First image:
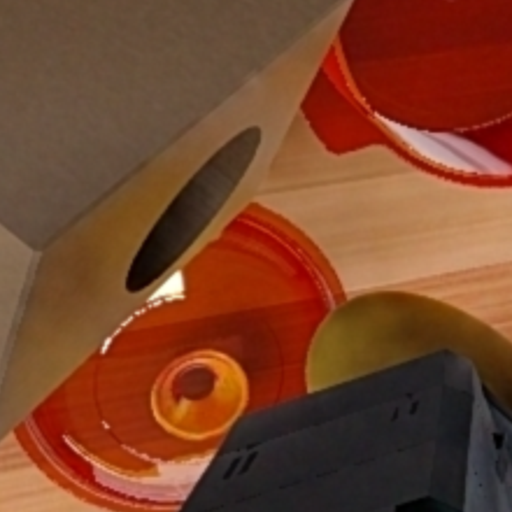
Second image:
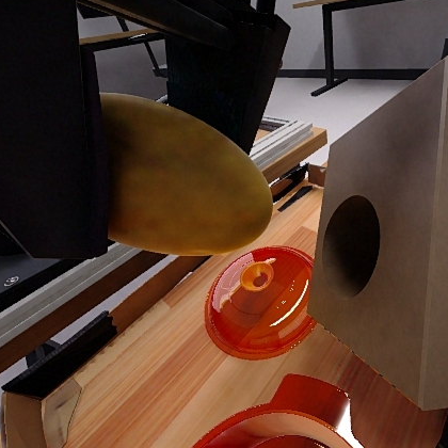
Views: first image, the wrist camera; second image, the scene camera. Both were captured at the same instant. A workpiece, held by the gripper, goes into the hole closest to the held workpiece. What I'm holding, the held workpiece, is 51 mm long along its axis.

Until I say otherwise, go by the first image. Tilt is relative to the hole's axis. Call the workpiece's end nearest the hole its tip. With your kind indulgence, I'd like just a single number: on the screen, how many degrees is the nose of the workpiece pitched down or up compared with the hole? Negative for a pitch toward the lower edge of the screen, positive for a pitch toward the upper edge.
+4°
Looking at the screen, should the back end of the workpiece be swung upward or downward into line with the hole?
upward
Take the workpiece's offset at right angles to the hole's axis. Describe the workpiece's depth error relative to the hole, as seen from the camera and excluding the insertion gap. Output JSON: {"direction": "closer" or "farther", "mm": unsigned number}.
{"direction": "closer", "mm": 4.7}
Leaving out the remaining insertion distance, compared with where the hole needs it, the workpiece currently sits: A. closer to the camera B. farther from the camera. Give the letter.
A
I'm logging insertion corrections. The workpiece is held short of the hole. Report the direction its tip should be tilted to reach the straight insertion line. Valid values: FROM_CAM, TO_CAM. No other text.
TO_CAM
